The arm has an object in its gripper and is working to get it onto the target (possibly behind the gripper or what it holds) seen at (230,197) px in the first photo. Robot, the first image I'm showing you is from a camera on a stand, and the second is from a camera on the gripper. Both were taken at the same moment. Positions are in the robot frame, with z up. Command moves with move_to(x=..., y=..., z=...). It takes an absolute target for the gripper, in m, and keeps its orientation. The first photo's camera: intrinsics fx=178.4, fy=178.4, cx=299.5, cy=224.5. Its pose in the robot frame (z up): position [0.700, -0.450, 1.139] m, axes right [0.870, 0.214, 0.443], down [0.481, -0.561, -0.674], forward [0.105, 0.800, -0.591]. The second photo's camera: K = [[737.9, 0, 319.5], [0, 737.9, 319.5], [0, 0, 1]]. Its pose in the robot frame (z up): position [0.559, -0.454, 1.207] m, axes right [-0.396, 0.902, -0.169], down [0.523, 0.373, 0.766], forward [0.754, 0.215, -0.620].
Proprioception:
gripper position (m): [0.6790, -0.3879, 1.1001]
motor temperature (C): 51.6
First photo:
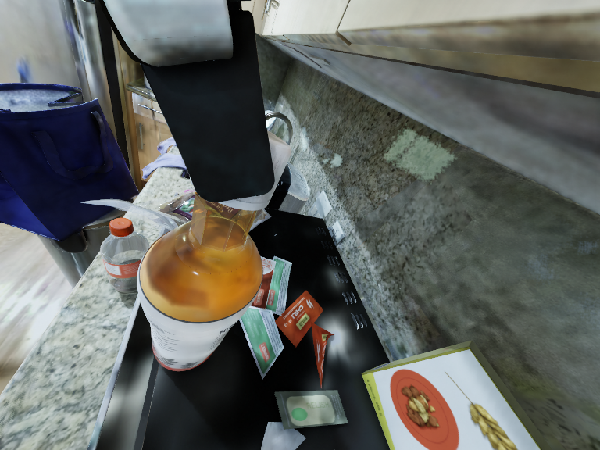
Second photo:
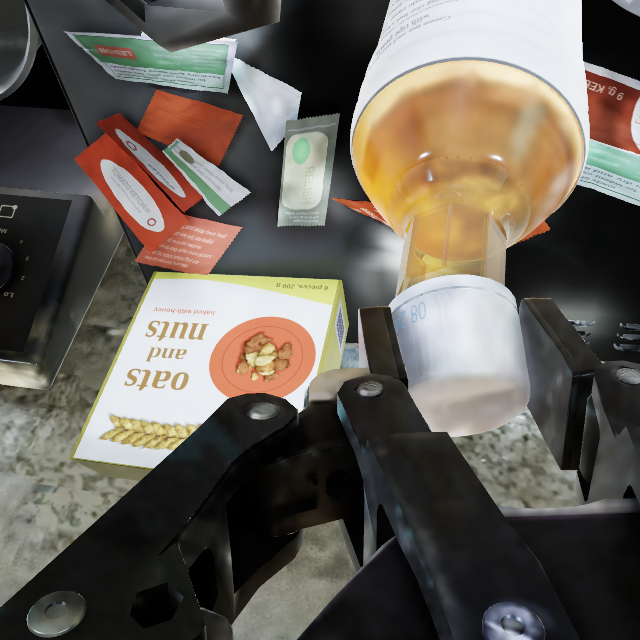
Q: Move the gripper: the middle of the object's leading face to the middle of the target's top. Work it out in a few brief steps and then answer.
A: Now at [0.6790, -0.3879, 1.1001]
Move by [0.0004, -0.0005, -0.0043]
x: 0.6790 + 0.0004 = 0.6794
y: -0.3879 - 0.0005 = -0.3884
z: 1.1001 - 0.0043 = 1.0958
So: move_to(x=0.6794, y=-0.3884, z=1.0958)
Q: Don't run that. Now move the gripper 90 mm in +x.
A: move_to(x=0.7690, y=-0.3879, z=1.1001)
